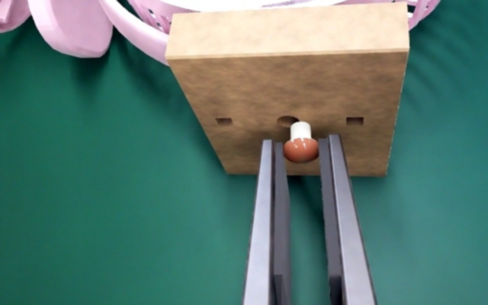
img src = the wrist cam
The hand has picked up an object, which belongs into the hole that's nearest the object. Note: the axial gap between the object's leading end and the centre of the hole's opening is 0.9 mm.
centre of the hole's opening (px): (288, 121)
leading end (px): (300, 128)
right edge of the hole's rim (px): (299, 122)
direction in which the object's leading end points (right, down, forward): [0.03, -0.80, 0.59]
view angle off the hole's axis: 61°
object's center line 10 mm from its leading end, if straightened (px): (299, 154)
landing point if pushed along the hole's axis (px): (300, 125)
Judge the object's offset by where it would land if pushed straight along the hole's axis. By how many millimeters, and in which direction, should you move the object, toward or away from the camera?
2.5 mm toward the camera
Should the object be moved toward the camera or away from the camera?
toward the camera
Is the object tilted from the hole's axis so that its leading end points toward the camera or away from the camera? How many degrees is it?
away, 11°
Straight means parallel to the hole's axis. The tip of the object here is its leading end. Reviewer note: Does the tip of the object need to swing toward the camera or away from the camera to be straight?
The tip needs to swing 11° toward the camera.
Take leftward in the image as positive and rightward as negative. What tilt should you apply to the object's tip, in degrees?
-5°
